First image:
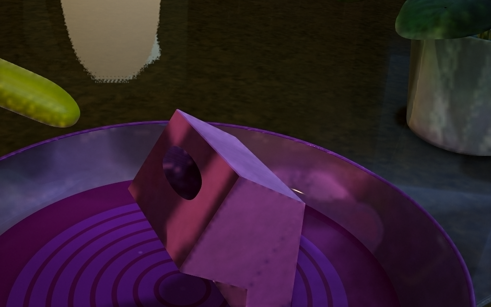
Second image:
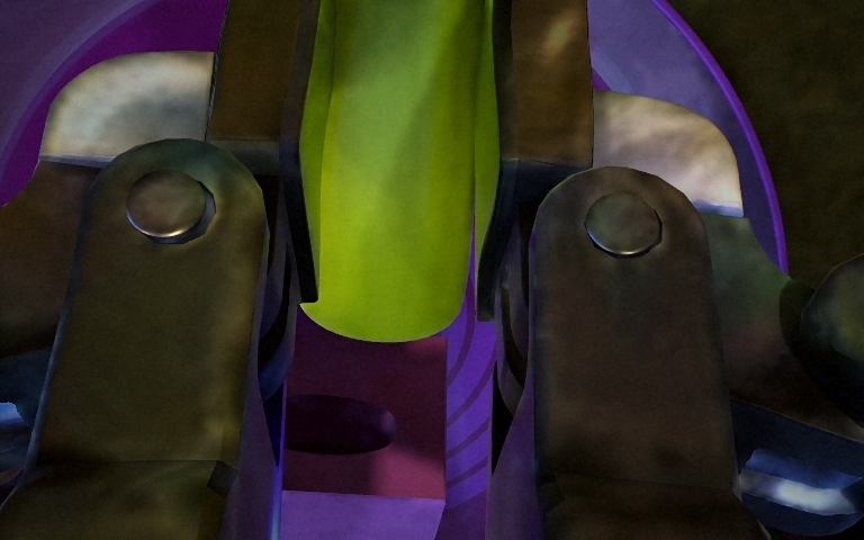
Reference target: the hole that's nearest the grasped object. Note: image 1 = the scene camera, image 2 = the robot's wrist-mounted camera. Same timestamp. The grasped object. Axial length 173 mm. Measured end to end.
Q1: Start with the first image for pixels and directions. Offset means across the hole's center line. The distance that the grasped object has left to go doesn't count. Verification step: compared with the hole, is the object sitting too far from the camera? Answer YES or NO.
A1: YES
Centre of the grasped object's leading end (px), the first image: (76,113)
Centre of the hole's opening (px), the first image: (181,171)
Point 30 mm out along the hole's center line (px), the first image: (97,138)
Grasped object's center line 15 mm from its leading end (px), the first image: (26,92)
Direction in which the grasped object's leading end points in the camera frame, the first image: [0.70, 0.32, 0.64]
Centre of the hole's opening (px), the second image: (323,423)
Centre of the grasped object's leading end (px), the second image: (377,332)
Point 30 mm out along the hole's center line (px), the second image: (327,334)
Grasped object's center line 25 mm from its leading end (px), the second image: (387,228)
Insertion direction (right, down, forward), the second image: [-0.10, 0.57, 0.81]
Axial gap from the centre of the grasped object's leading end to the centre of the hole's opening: 36 mm
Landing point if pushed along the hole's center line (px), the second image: (365,439)
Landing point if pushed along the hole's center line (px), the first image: (176,154)
